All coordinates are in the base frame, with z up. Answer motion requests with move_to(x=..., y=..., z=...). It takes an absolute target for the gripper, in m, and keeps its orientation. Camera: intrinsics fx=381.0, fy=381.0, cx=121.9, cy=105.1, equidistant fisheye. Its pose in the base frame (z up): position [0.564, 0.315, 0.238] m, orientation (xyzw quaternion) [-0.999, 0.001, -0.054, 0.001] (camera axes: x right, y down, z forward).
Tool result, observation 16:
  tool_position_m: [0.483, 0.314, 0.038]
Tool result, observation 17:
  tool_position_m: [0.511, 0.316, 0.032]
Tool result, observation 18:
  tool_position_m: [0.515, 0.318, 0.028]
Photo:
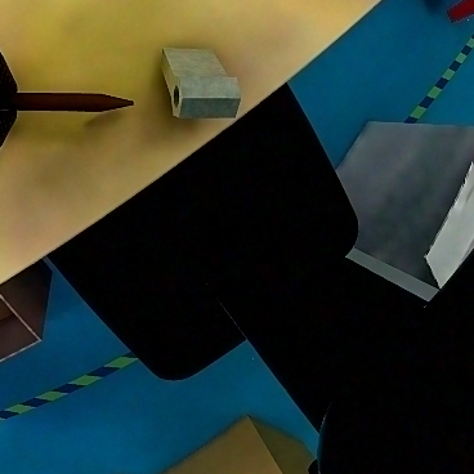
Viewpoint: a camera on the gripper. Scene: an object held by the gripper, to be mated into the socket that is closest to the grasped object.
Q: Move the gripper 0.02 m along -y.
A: move_to(x=0.515, y=0.298, z=0.028)
